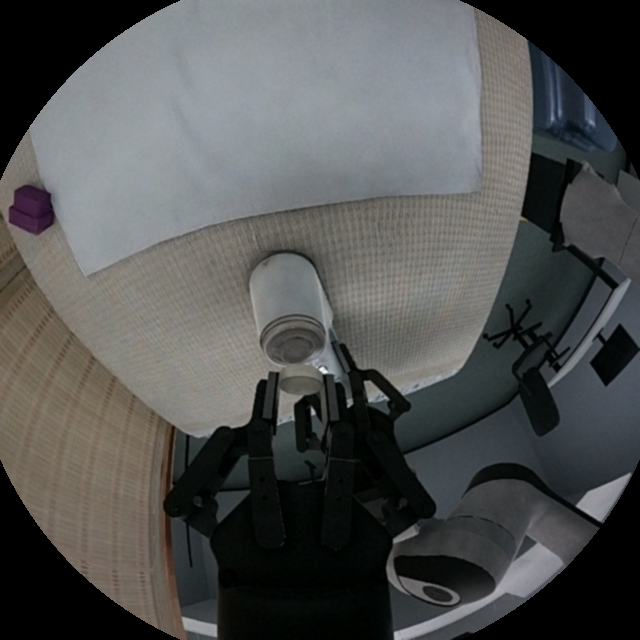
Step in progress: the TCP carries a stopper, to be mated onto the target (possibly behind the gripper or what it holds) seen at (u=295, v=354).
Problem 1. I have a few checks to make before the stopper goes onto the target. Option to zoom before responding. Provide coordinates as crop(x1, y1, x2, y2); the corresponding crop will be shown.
crop(240, 300, 350, 410)
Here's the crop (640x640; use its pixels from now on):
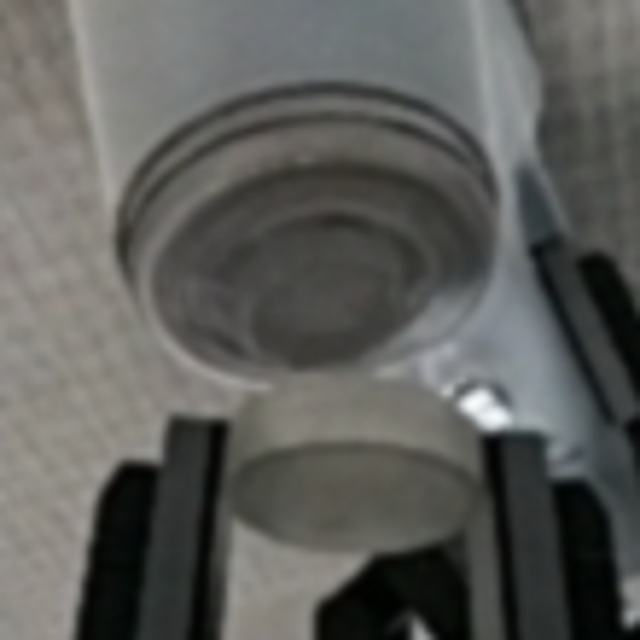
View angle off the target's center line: 51 degrees
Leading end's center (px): [353, 441]
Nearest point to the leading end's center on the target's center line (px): [354, 492]
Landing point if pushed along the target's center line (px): [322, 263]

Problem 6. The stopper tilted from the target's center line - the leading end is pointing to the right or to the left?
Right

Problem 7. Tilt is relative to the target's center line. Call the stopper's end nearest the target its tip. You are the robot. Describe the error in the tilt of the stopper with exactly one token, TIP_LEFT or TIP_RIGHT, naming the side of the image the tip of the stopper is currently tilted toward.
TIP_RIGHT
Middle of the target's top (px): [323, 318]
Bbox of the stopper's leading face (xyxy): [225, 374, 481, 498]

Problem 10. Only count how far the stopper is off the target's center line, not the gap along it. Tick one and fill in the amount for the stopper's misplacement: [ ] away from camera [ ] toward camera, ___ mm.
Toward camera, 11.3 mm

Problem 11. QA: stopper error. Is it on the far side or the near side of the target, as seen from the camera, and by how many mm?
Near side, 11.3 mm
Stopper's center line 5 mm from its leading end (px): [353, 478]
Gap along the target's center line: 28.5 mm
